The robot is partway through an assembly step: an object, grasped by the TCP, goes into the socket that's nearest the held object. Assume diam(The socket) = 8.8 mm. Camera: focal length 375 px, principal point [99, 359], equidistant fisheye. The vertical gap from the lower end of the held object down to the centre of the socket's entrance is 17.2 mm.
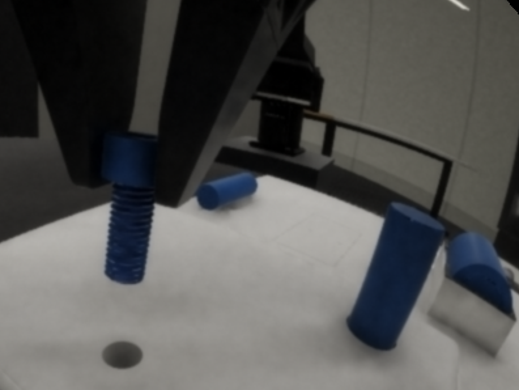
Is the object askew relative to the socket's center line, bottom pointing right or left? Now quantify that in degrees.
Left, 6°

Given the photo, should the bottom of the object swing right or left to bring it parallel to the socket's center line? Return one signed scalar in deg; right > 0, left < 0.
6

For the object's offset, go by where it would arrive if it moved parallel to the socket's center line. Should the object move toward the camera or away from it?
toward

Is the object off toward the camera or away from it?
away

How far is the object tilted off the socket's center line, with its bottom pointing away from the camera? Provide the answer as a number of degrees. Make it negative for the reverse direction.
-2
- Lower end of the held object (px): [124, 275]
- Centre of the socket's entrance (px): [122, 354]
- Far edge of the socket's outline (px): [122, 341]
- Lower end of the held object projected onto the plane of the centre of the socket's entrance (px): [124, 340]
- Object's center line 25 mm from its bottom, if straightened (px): [123, 154]
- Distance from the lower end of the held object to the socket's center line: 4.8 mm
